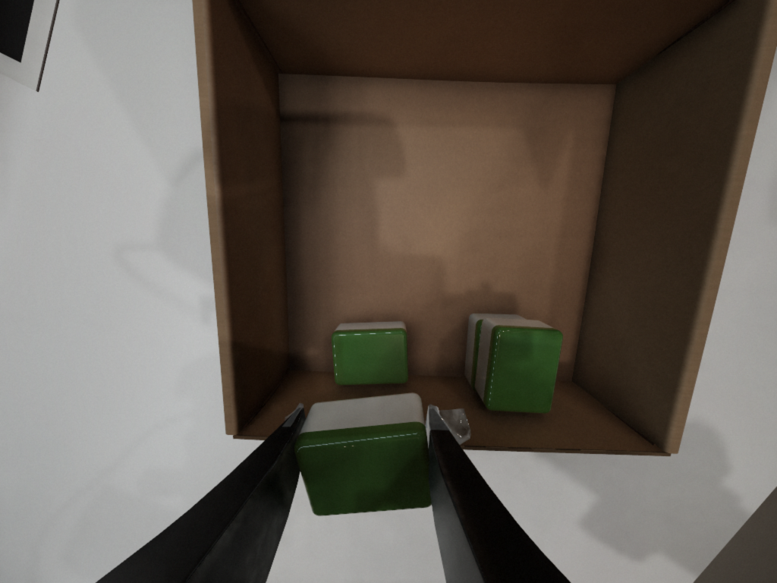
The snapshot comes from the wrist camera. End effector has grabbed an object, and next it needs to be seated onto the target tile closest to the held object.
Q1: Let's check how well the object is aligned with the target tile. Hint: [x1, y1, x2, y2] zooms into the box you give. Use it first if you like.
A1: [270, 280, 520, 530]
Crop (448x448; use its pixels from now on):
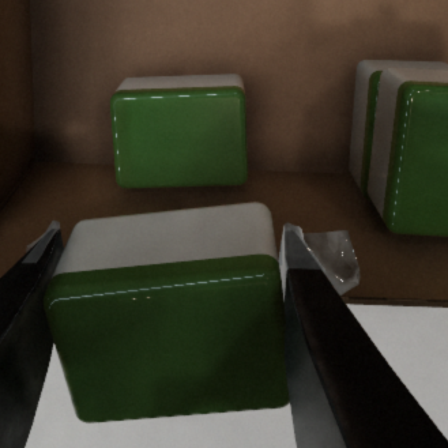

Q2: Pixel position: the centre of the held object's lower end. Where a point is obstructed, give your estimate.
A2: (180, 265)

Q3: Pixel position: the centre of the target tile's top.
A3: (179, 142)

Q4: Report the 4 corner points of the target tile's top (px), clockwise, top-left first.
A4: (108, 95), (245, 91), (247, 187), (115, 190)

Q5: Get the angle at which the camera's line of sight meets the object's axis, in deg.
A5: 44°

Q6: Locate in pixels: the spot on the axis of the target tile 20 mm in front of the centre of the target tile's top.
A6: (172, 172)

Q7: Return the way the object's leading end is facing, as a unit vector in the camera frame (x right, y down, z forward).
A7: [0.02, -0.28, 0.96]

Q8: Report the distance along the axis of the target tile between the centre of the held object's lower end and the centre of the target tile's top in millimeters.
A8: 45 mm

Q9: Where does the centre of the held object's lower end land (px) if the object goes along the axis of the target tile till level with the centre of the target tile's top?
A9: (192, 171)

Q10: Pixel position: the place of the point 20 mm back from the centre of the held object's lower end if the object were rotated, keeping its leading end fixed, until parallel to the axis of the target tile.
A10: (172, 338)

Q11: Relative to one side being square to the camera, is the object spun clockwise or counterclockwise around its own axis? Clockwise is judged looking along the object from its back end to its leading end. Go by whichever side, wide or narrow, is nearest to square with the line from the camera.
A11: Counterclockwise

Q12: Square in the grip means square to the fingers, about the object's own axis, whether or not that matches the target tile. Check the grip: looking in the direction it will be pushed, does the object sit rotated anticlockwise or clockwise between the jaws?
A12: It sits rotated anticlockwise between the jaws.

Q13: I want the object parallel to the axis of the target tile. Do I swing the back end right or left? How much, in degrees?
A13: Left, 1°

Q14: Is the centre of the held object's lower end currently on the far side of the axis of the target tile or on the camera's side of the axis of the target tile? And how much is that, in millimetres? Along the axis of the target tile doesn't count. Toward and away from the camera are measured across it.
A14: Far side, 9 mm

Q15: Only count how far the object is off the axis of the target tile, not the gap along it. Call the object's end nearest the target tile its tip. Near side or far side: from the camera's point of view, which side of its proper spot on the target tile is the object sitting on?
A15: Far side

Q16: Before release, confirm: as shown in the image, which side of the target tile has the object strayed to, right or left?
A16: Right

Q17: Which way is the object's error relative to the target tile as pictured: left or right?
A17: Right

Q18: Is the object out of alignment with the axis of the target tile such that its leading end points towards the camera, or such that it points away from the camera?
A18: Towards

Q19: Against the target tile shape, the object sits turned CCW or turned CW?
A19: CCW
